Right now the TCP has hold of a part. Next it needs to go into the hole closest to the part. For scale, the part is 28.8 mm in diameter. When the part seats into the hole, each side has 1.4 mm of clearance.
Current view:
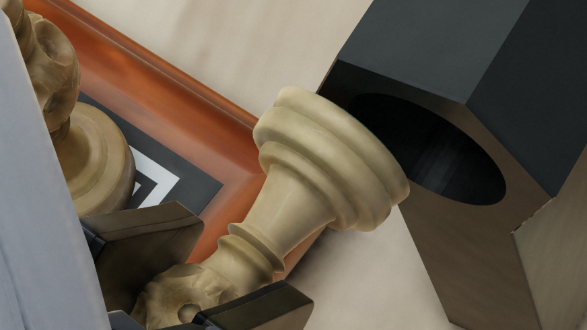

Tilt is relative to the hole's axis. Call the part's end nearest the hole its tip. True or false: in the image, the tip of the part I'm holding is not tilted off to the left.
True

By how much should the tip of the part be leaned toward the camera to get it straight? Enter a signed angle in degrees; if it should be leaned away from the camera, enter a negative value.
-3.6°

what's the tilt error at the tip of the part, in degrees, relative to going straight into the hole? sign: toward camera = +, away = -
+3.6°

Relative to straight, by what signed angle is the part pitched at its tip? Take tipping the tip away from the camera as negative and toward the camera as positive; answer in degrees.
+3.6°

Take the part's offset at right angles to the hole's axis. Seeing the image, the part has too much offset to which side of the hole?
The left

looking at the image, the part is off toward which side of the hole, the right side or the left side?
the left side
